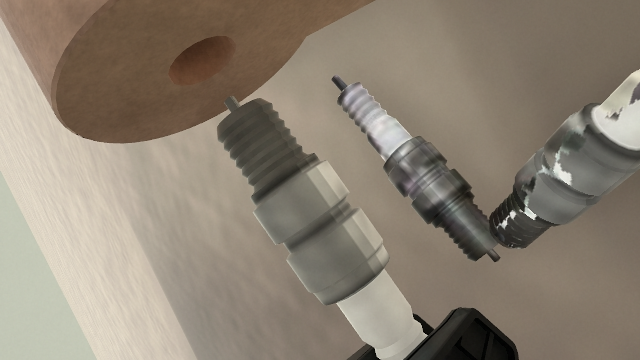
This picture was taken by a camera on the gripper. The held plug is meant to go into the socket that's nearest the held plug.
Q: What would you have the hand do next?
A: Swing the held plug's back end 3° left and 9° to the near side, pivoting on its leading end. Then slide it straight in.
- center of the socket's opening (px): [203, 61]
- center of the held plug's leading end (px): [227, 97]
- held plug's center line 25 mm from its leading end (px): [298, 198]
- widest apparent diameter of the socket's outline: 75 px
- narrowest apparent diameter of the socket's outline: 37 px
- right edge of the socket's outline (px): [235, 42]
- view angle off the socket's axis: 62°
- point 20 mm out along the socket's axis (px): [253, 141]
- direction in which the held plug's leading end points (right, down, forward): [-0.58, -0.82, 0.00]

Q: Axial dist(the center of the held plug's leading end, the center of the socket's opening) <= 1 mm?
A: no
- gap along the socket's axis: 9 mm
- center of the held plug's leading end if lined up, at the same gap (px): [226, 97]
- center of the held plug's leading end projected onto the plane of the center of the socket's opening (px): [204, 61]
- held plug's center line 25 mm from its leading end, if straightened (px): [293, 200]
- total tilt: 9°
